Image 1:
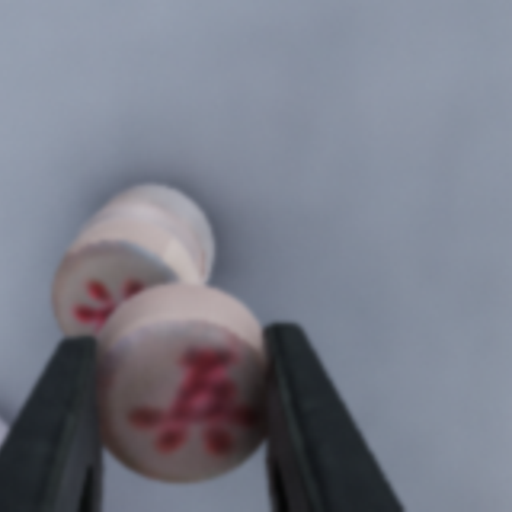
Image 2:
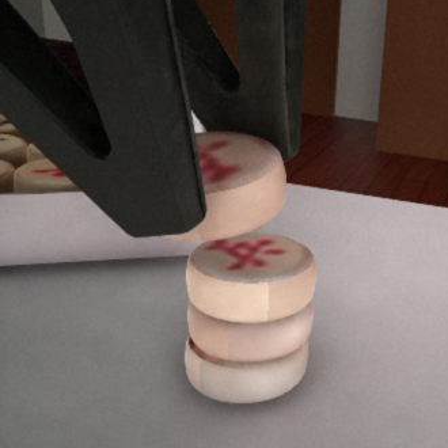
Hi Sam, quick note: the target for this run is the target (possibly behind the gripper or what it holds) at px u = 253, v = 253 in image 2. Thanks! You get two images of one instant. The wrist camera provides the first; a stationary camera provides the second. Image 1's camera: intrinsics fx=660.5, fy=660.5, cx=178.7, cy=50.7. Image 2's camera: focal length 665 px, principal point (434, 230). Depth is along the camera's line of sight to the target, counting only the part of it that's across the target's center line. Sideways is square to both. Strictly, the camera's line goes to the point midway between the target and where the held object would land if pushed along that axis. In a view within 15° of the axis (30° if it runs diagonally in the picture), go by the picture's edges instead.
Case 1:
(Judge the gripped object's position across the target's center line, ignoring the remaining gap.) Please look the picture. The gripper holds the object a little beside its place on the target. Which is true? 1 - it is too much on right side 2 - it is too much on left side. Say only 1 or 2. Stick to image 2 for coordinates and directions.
2
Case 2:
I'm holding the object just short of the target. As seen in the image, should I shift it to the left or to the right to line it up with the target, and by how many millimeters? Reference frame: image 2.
To the right, 7 mm
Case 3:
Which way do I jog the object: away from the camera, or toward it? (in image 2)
away
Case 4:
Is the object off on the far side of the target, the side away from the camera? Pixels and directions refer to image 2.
No
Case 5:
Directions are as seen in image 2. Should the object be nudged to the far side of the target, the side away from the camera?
Yes
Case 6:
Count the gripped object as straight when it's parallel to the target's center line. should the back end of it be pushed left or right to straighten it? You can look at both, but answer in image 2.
right
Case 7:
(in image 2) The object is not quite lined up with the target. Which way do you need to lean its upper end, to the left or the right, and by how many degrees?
To the right, 7°
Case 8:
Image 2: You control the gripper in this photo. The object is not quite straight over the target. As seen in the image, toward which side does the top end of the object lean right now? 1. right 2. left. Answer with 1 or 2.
2
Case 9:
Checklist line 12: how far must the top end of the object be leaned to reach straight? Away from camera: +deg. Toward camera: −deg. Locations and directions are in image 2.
8°
